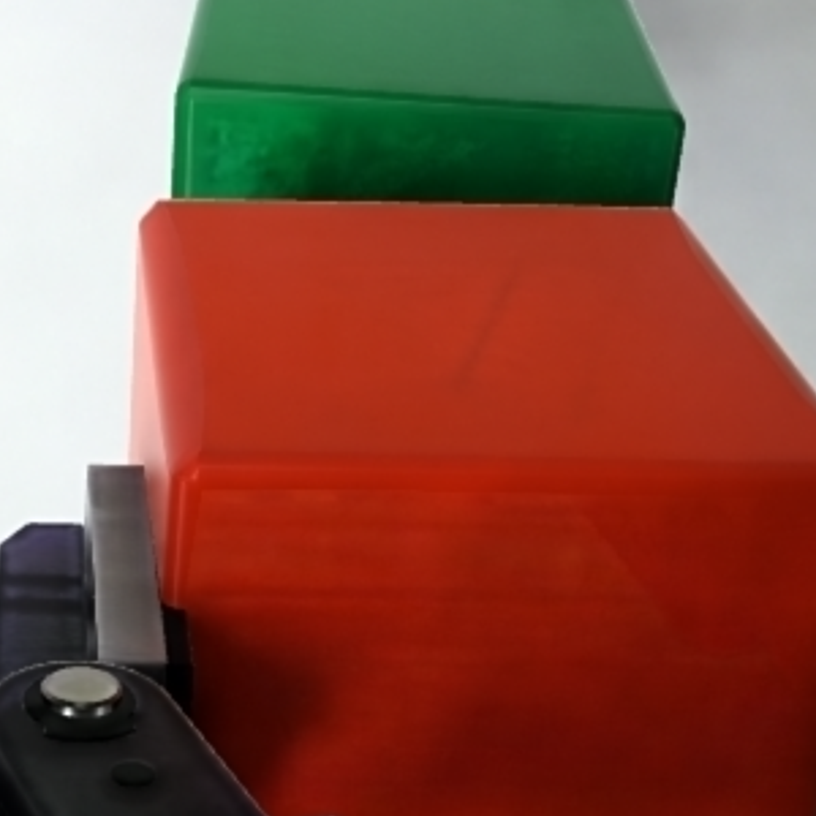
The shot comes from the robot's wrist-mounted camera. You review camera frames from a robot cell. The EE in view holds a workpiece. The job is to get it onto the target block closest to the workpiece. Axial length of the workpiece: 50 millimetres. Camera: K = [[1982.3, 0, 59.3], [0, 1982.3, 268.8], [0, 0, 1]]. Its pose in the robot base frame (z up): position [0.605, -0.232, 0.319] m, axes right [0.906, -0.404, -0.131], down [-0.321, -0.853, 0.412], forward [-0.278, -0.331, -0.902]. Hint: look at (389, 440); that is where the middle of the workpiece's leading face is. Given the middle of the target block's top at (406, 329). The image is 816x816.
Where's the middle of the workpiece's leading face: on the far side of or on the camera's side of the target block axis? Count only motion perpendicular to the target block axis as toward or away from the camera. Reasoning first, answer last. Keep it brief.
Leading end at (389, 440), target block at (406, 329)
Gap along the axis ≈ 16.1 mm
Pushed straight on, it lands at (386, 363)
Its miss has a component of 33.4 px away from the camera
Scale that way ≈ 8.78 px/mm
Offset = 33.4 / 8.78 = 3.8 mm
Answer: far side
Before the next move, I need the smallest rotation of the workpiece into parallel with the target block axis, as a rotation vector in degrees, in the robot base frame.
[-2, -8, 0]
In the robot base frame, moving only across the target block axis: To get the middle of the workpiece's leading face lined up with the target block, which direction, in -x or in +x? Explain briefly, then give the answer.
Move right ≈ 2.1 mm, along [0.95, -0.30, 0.00]
Move away from the camera ≈ -3.8 mm, along [-0.30, -0.95, 0.00]
x: 2.1 × 0.95 + -3.8 × -0.3 = 3.1 mm
Answer: +x
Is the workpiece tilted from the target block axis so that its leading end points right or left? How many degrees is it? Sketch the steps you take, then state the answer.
Leading end at (389, 440)
50 mm back along its center line: (502, 769)
If it were straight, that would be at (403, 779)
The difference has a component of 100.0 px right
At about 14.1 px/mm, that's 100.0 / 14.1 = 7.1 mm
Its tail end leans asin(7.1 / 50) = 8° that way, so its leading end points left
Answer: 8° left
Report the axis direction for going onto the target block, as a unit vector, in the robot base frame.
[0.00, 0.00, -1.00]
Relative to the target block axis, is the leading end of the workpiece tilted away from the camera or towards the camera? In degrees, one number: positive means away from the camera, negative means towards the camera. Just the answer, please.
+1
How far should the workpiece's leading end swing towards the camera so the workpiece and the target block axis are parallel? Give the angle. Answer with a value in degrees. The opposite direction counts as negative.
+1
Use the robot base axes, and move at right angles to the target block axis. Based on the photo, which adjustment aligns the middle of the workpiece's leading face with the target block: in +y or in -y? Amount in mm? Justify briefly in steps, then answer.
Move right ≈ 2.1 mm, along [0.95, -0.30, 0.00]
Move away from the camera ≈ -3.8 mm, along [-0.30, -0.95, 0.00]
y: 2.1 × -0.3 + -3.8 × -0.95 = 3.0 mm
Answer: 3.0 mm +y
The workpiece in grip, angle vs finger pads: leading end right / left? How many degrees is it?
0°
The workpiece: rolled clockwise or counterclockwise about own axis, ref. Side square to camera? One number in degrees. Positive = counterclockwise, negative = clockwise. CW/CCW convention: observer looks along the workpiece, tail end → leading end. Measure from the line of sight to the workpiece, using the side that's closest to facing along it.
-22
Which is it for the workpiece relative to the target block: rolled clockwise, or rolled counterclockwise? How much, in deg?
0°
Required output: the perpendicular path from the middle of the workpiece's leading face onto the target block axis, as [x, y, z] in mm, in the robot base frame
[3.2, 3.0, 0.0]
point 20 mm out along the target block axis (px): (412, 424)
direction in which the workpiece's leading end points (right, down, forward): [-0.01, -0.39, 0.92]
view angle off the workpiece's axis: 30°
